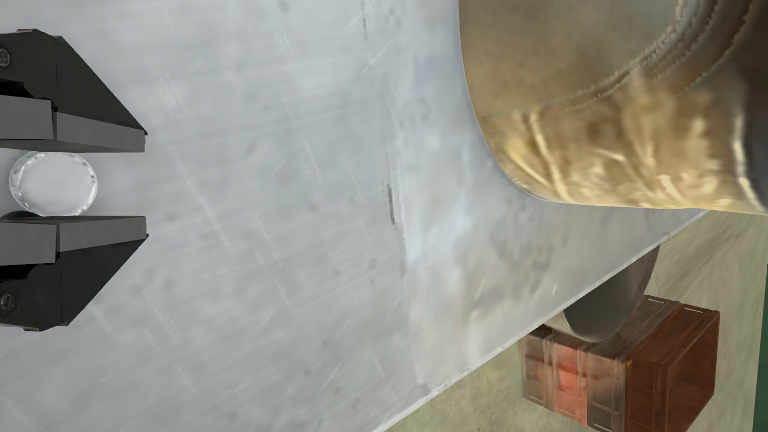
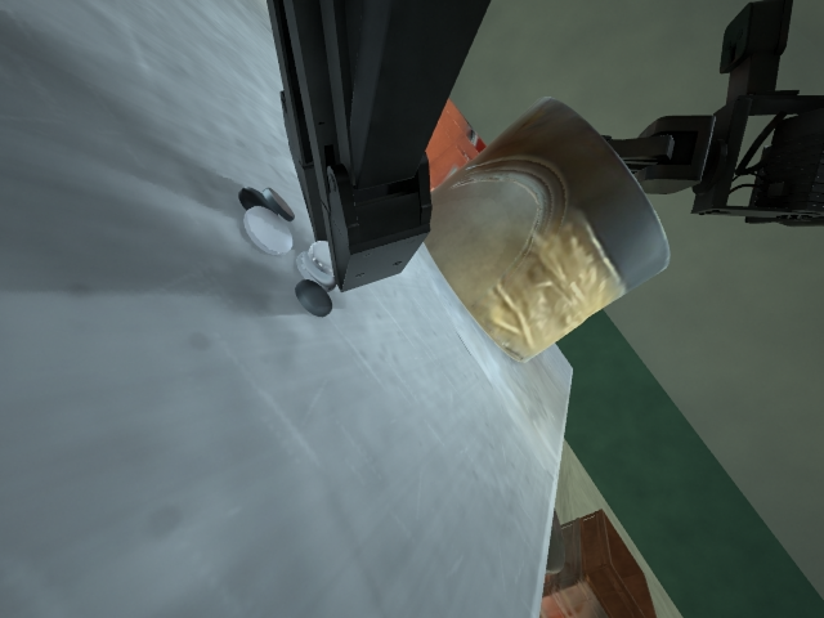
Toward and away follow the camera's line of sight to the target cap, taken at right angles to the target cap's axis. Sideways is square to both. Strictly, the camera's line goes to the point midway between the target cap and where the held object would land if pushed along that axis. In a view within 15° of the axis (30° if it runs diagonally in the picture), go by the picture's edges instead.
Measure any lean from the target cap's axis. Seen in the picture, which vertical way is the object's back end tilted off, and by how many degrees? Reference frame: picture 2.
Up, 15°
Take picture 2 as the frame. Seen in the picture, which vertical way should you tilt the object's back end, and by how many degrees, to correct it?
Down, 15°
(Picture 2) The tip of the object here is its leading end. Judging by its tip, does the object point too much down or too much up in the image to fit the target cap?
down
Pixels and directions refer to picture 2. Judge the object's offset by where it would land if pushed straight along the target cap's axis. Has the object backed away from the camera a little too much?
Yes
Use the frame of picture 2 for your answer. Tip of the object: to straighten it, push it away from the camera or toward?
Toward
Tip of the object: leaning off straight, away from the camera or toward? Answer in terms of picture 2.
Away
